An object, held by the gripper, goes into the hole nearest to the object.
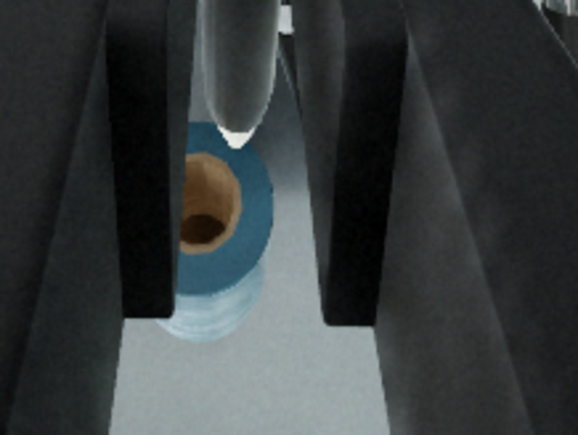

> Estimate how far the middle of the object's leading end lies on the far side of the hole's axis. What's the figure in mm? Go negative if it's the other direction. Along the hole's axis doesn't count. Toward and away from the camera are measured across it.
+8.4

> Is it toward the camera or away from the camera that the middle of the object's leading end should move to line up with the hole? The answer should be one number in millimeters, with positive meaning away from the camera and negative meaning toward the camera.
-8.4

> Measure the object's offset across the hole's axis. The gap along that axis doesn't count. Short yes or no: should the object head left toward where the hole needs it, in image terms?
Yes

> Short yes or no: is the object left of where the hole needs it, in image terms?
No

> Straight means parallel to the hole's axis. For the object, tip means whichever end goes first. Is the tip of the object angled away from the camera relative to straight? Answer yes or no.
no

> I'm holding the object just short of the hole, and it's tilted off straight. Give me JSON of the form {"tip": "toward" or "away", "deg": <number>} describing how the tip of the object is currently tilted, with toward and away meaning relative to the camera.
{"tip": "toward", "deg": 2}

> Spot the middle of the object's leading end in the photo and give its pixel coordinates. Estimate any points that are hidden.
[236, 141]

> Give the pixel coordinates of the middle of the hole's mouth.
[197, 200]

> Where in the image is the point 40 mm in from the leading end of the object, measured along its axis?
[239, 16]

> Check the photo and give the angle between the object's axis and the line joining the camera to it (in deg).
22°

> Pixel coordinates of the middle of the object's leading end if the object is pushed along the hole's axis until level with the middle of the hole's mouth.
[236, 145]
